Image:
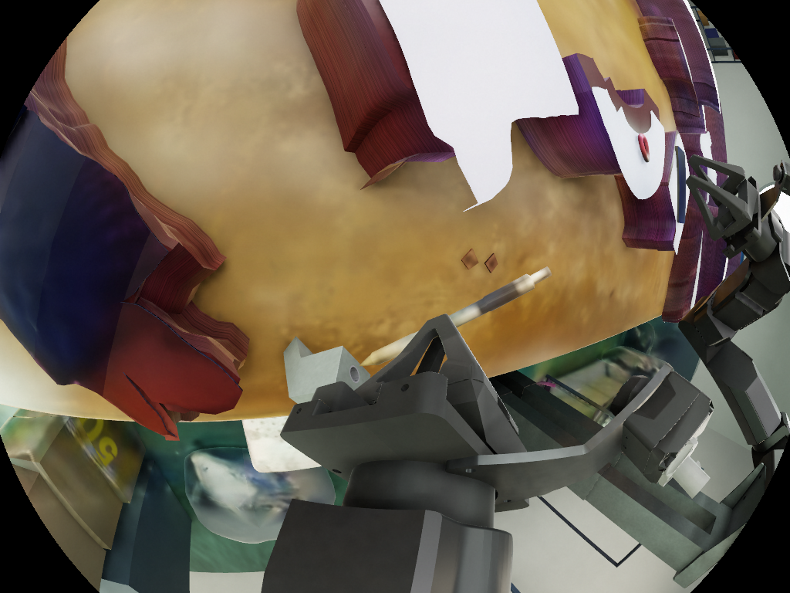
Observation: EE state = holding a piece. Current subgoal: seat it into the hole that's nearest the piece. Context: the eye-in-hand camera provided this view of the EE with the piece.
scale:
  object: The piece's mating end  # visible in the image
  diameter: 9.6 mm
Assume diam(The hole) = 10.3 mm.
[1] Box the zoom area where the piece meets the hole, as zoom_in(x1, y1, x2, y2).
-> zoom_in(320, 320, 420, 420)
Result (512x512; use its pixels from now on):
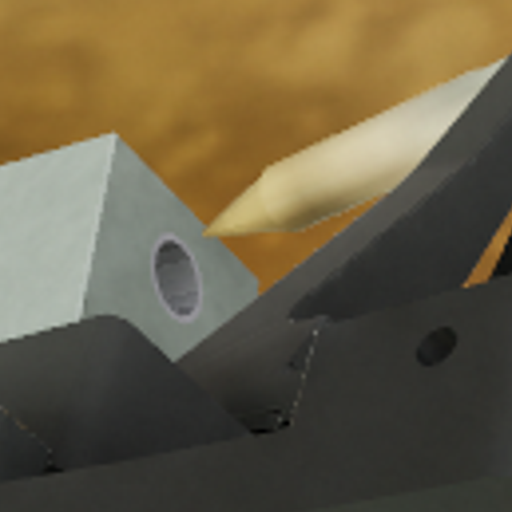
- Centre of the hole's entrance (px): (177, 278)
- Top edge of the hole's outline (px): (167, 240)
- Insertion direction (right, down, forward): [-0.89, 0.32, 0.32]
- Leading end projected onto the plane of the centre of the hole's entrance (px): (200, 235)
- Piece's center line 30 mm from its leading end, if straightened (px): (402, 181)

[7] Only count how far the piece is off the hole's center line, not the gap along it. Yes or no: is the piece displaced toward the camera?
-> No

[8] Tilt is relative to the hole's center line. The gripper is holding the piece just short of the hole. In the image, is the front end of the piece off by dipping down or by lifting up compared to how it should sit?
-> down
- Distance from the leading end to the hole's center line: 10.1 mm
